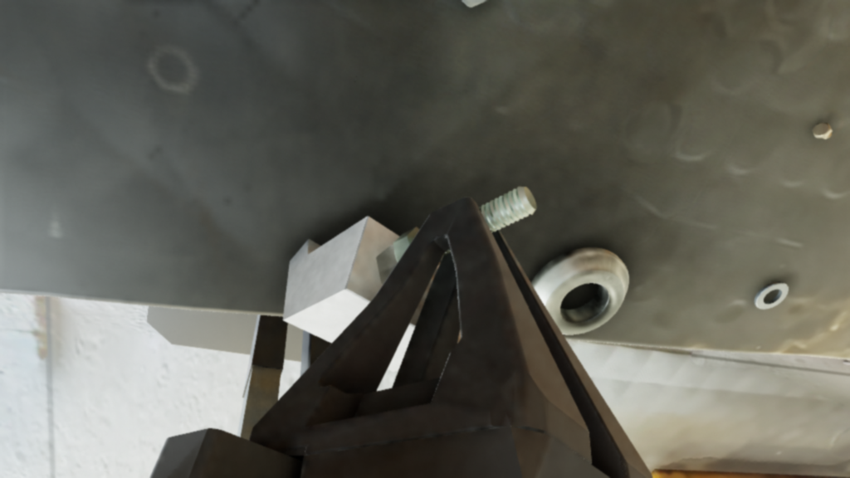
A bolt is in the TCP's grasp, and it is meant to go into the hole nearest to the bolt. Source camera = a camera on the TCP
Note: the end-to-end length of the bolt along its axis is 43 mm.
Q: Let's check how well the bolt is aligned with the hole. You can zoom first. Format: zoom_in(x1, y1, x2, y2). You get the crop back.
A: zoom_in(280, 90, 560, 370)
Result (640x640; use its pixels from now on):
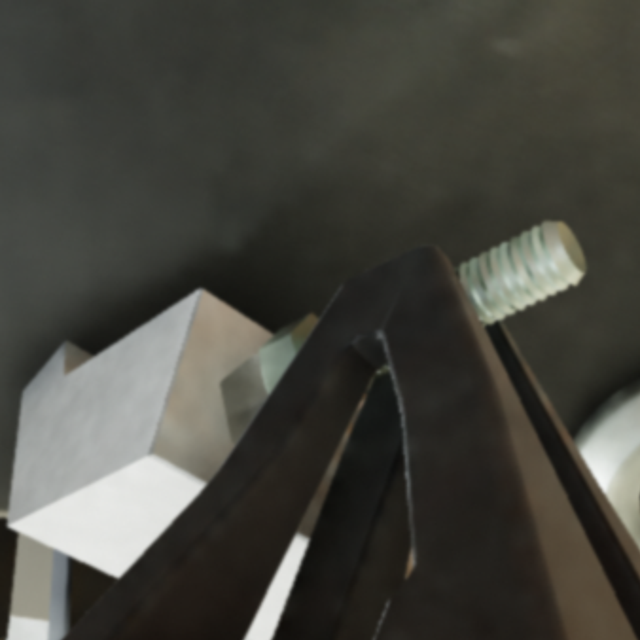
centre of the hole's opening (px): [267, 411]
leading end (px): [291, 384]
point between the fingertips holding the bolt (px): [418, 293]
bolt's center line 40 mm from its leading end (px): [549, 258]
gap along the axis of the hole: 7 mm
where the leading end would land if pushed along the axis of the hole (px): [261, 398]
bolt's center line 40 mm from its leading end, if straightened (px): [516, 272]
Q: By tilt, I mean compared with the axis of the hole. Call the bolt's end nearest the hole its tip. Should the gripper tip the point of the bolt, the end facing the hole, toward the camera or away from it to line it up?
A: Away from it
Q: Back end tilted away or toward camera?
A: away
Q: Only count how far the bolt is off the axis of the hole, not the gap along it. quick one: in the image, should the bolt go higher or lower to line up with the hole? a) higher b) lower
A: b
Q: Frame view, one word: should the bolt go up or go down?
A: down
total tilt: 14 degrees
